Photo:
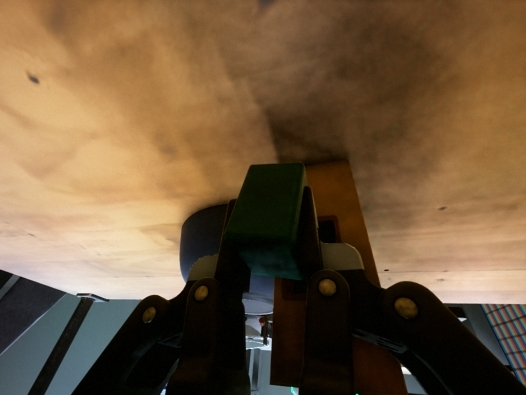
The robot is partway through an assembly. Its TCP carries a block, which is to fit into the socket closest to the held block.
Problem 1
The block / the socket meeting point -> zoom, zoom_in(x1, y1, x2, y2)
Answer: zoom_in(170, 150, 350, 330)
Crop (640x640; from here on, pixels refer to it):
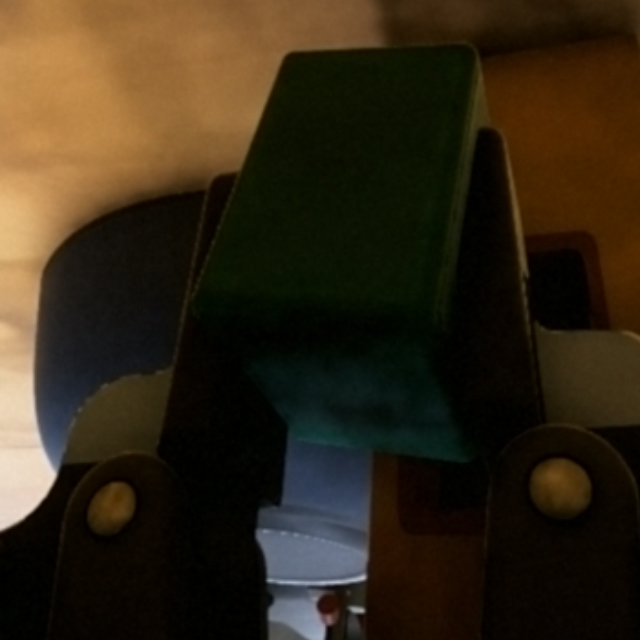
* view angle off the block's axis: 31°
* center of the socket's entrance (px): (504, 368)
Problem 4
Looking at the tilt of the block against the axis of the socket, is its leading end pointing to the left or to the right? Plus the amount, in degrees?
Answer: left, 1°
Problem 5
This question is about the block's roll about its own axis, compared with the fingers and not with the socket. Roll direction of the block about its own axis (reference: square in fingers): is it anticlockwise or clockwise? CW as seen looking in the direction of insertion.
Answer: clockwise
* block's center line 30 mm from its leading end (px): (354, 193)
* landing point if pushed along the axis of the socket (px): (423, 360)
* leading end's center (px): (405, 320)
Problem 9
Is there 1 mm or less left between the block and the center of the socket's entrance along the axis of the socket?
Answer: no
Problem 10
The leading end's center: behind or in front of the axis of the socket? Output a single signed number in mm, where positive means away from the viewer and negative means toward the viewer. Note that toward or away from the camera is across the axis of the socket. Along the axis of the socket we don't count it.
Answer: 5.4
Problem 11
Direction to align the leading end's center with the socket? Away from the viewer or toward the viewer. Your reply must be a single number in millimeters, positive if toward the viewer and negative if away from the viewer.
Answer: 5.4
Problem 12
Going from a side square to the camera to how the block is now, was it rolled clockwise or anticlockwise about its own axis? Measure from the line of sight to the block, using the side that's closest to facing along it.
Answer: clockwise
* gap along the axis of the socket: 13.0 mm
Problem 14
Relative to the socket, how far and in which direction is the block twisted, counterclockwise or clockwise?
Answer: It's twisted 9° clockwise.
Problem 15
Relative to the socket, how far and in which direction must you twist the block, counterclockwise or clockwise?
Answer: Twist it 9° counterclockwise.
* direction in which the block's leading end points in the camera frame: [0.27, 0.63, 0.73]
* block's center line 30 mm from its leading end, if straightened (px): (350, 195)
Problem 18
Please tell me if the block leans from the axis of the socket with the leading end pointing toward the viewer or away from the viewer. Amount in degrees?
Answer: 0°
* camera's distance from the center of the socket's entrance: 12.4 cm
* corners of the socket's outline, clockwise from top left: (415, 262), (582, 247), (621, 508), (412, 509)
